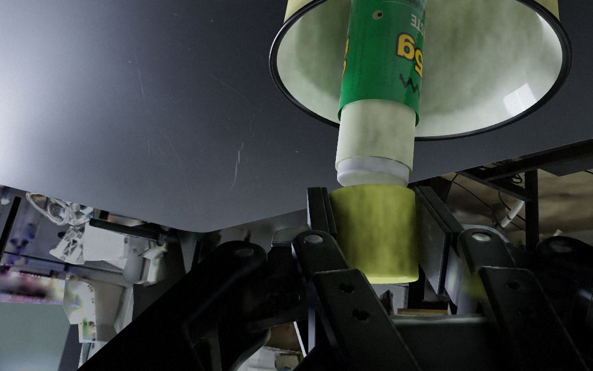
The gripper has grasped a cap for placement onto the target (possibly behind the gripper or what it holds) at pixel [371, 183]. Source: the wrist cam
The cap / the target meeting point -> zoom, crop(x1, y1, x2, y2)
crop(260, 130, 460, 330)
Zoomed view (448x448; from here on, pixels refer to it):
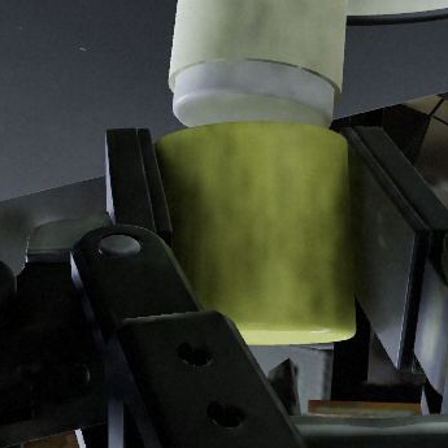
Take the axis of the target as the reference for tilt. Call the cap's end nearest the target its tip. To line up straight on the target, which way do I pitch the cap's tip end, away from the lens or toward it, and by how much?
Away from the lens, 3°
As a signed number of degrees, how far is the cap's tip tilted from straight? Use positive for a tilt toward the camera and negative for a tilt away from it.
+3°
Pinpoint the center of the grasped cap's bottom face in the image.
(248, 146)
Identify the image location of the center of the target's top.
(250, 120)
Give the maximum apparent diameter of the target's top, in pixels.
160 px
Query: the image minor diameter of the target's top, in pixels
51 px
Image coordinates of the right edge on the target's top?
(332, 128)
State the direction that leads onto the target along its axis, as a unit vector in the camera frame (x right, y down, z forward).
[0.14, -0.94, 0.30]
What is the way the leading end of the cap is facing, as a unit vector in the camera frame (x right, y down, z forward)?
[0.01, -0.96, 0.27]
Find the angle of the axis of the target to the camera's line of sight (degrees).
71°
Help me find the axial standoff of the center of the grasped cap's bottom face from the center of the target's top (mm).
3 mm
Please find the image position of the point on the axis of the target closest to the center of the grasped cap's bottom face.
(248, 141)
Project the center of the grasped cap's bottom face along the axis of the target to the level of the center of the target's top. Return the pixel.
(250, 125)
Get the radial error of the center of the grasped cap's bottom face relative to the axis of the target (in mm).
2 mm
